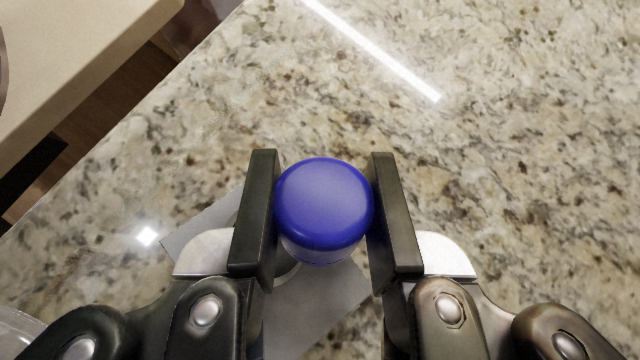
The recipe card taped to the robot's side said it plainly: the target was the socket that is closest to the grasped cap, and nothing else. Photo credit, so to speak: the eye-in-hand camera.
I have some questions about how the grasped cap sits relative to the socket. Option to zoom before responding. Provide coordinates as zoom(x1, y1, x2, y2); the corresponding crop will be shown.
zoom(140, 30, 430, 320)
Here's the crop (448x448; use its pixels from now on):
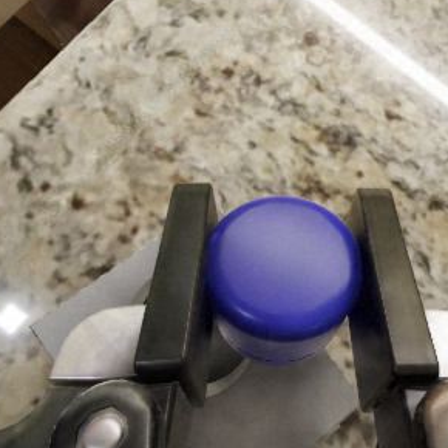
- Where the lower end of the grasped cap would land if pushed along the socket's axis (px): (275, 298)
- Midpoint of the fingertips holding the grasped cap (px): (280, 216)
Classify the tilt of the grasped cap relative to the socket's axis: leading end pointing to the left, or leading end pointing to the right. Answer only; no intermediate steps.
Right
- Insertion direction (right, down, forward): [-0.10, 0.15, 0.98]
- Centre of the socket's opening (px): (191, 329)
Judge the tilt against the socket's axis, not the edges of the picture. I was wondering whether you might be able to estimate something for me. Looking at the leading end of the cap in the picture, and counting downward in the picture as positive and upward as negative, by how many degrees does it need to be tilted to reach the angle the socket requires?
-24°
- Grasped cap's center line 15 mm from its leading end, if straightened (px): (286, 301)
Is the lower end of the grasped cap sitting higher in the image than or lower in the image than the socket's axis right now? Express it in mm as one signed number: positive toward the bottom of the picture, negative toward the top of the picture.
-7.6
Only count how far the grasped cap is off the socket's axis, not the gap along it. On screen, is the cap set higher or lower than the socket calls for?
higher
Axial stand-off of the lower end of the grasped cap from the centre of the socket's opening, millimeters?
Can't tell exactly when looking along the axis: roughly 5 to 16 mm. A side view would help.
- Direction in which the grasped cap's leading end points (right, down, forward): [-0.05, 0.54, 0.84]
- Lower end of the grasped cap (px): (278, 299)
